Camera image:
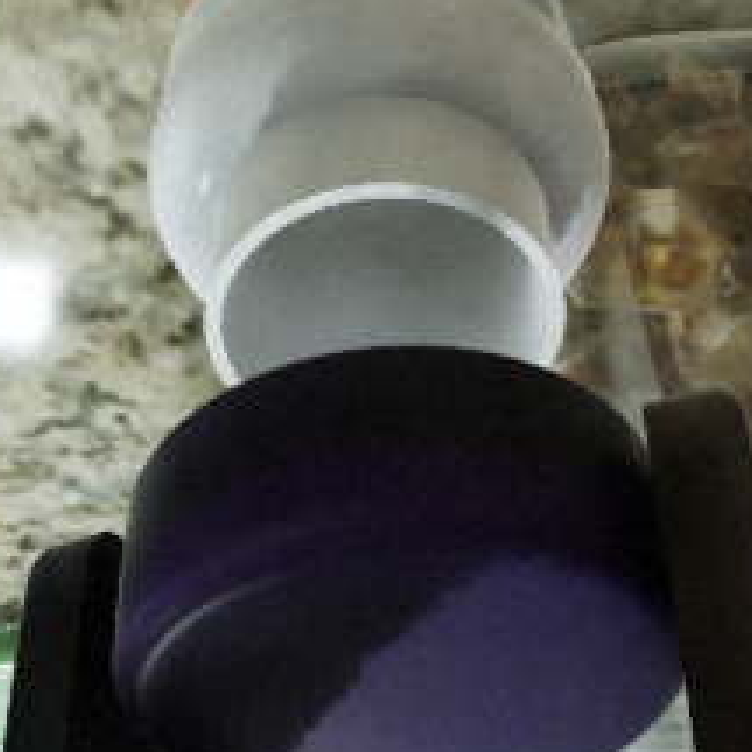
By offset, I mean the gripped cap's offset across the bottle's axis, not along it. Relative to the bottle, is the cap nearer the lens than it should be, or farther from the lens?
Nearer
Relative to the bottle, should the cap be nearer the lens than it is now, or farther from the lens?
Farther
